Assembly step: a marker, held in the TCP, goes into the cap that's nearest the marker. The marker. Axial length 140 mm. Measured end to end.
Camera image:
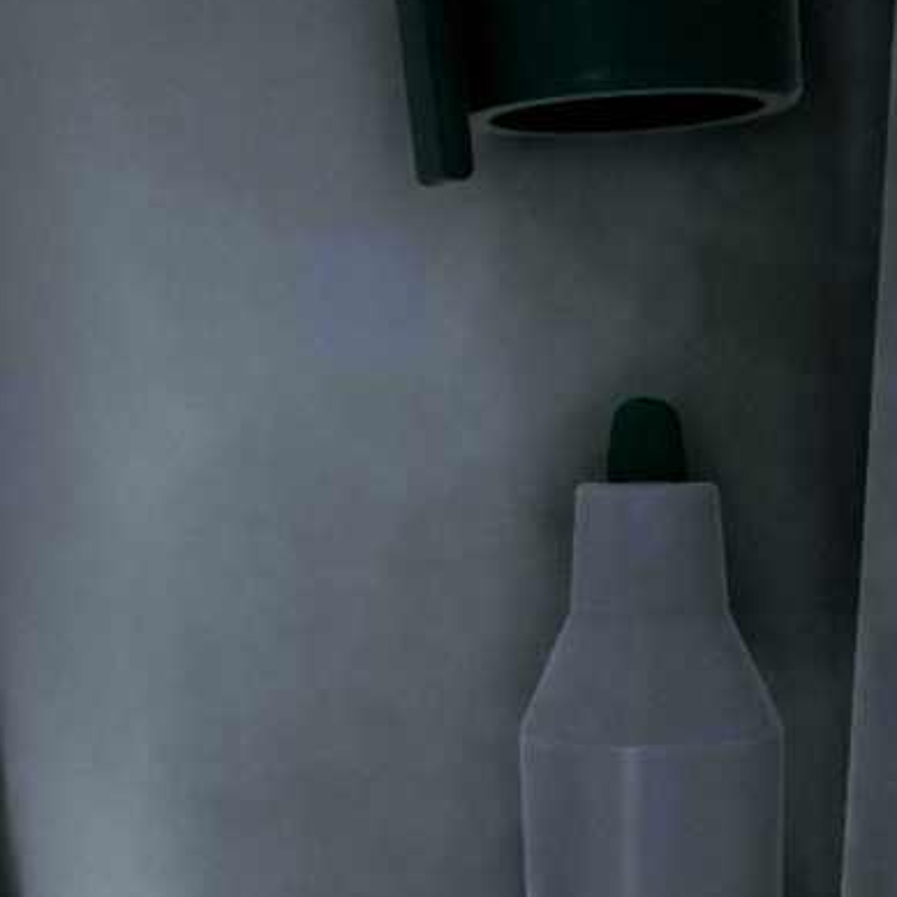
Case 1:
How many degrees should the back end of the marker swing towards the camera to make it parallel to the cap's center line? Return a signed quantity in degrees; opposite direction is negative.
-5

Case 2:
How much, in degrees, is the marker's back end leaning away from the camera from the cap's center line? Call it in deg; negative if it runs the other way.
-5

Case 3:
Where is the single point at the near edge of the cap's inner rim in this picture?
(626, 94)

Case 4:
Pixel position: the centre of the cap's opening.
(627, 114)

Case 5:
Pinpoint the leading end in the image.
(645, 397)

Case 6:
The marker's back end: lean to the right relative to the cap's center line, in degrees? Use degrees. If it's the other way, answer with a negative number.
-4

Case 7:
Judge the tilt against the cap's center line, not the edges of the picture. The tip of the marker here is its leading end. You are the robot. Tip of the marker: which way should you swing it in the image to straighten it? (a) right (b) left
b

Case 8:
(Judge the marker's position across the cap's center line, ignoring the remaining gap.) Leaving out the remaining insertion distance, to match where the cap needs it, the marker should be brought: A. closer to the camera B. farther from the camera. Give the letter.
B

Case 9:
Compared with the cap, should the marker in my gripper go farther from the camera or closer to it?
It should go farther from the camera.

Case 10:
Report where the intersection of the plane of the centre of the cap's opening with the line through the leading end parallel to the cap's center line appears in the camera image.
(621, 92)

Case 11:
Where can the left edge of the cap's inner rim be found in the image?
(488, 123)

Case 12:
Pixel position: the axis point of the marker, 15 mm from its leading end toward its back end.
(651, 708)

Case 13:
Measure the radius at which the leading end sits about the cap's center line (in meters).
0.008
